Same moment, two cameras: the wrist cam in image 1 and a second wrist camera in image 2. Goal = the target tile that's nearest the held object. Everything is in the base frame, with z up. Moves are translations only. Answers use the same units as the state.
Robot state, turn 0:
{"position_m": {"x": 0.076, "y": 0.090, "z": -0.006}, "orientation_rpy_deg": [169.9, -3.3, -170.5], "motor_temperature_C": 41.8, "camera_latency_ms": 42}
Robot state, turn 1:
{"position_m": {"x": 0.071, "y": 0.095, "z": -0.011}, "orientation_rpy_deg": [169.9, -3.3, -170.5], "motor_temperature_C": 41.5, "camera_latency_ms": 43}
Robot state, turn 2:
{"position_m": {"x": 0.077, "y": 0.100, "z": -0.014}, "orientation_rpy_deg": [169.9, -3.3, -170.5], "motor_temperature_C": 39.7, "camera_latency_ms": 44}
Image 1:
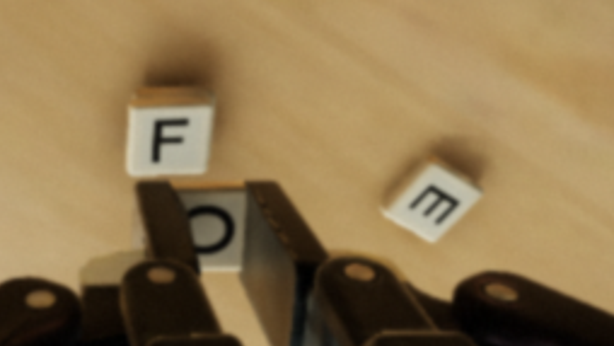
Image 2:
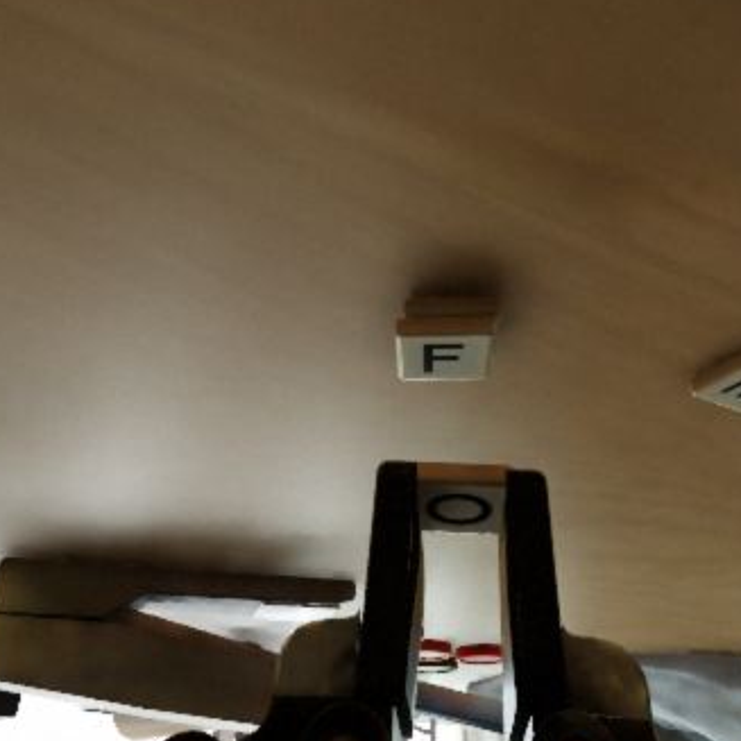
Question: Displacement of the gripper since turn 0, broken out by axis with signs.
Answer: {"x": 0.001, "y": 0.010, "z": -0.008}
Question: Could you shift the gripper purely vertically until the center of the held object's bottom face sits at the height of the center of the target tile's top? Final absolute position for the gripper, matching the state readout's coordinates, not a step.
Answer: {"x": 0.077, "y": 0.100, "z": -0.038}
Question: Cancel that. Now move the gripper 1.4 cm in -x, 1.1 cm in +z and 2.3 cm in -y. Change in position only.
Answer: {"x": -0.014, "y": -0.023, "z": 0.011}
